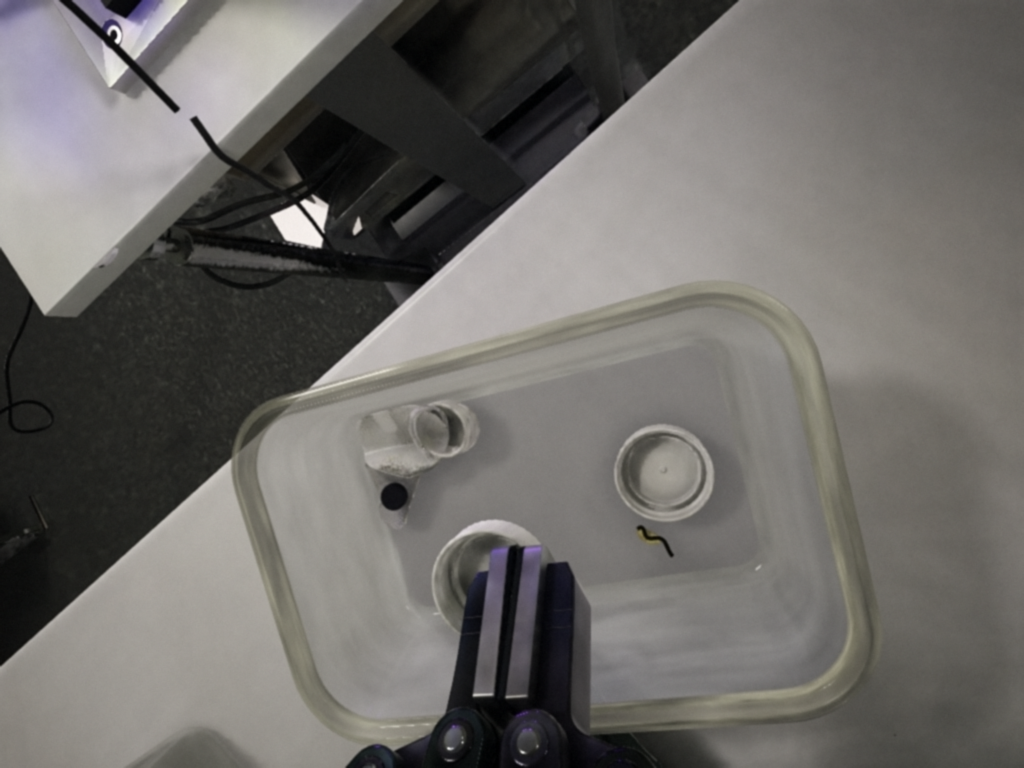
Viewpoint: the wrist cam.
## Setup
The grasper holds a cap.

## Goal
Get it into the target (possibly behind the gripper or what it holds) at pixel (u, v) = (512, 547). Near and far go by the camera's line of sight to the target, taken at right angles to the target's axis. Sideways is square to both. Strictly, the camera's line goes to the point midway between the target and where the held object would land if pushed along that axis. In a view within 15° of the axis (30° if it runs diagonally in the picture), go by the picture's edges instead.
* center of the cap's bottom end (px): [498, 574]
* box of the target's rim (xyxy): [221, 271, 886, 741]
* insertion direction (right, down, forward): [0.25, -0.14, 0.96]
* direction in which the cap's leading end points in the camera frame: [0.23, -0.07, 0.97]
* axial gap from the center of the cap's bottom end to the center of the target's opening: 2.9 mm
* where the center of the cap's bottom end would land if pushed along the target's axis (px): [501, 569]
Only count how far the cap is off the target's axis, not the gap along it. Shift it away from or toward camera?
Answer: Toward
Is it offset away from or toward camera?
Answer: Away
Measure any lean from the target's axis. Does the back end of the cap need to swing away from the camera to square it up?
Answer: Yes
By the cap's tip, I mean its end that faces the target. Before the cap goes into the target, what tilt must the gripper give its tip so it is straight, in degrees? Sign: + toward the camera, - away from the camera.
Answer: +4°
